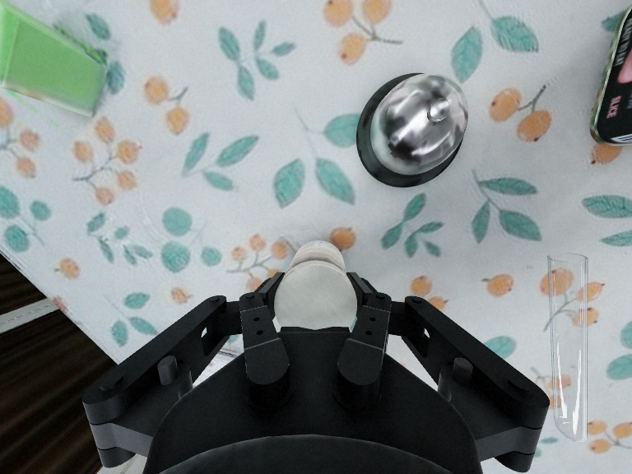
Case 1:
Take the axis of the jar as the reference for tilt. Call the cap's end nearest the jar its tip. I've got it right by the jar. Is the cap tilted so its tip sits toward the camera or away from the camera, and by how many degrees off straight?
Tip away from the camera, 8°

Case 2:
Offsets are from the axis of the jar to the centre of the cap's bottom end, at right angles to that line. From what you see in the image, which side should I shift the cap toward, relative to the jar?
The left

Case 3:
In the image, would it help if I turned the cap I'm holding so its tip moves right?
Yes

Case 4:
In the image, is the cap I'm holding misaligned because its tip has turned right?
No

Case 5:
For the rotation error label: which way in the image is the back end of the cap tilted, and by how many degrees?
Right, 2°

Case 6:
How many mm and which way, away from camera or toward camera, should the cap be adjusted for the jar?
6 mm toward the camera.

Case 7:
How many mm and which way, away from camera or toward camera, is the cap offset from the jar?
6 mm away from the camera.

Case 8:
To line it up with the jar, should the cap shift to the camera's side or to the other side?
the camera's side
